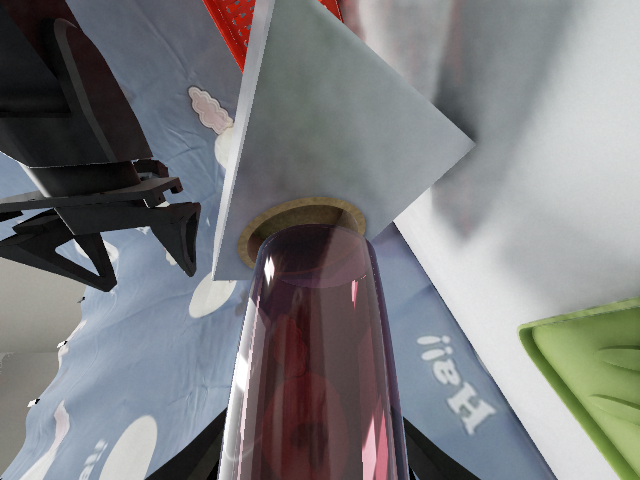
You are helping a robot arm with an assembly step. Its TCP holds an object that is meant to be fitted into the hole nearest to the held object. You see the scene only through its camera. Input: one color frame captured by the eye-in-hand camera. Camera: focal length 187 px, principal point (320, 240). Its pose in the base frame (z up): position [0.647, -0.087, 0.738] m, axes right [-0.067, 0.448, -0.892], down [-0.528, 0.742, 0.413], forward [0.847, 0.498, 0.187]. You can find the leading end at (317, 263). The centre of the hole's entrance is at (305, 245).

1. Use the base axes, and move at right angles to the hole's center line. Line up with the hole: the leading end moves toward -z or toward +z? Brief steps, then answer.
Move to the right ≈ -4.1 mm, along [0.13, 0.27, -0.95]
Move further from the camera ≈ -0.6 mm, along [0.41, 0.86, 0.30]
z: -4.1 × -0.95 + -0.6 × 0.3 = 3.7 mm
So: +z
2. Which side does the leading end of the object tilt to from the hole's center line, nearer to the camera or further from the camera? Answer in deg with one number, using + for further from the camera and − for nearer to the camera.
7
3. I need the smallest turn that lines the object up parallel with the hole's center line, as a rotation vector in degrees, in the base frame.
[-5, -10, -11]
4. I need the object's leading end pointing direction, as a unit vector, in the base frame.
[0.95, -0.25, -0.20]
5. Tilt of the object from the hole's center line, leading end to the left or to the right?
Right
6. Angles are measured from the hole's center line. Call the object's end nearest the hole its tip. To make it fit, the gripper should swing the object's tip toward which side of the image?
Left
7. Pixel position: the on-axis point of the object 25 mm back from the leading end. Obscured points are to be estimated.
(316, 300)
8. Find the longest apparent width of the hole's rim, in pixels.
114
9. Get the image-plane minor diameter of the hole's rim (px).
63
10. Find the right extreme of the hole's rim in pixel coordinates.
(358, 231)
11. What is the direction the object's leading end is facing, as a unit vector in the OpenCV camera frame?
[0.00, -0.76, 0.64]
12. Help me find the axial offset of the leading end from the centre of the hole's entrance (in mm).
15.8
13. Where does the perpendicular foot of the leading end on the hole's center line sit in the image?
(310, 265)
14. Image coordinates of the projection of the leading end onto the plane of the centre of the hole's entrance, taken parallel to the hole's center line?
(311, 244)
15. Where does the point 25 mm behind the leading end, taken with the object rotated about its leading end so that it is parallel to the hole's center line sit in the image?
(327, 300)
